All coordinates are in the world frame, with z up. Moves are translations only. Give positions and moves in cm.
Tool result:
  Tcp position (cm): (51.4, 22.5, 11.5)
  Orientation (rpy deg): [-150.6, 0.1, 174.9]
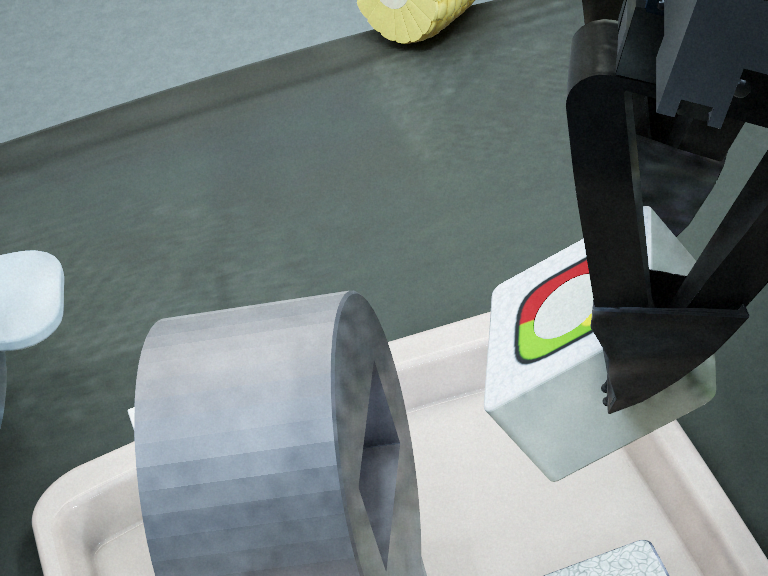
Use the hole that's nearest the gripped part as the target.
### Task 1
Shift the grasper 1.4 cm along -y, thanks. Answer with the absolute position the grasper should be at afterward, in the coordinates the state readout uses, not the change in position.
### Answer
(51.4, 21.1, 11.5)
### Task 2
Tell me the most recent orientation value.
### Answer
[-150.6, 0.1, 174.9]
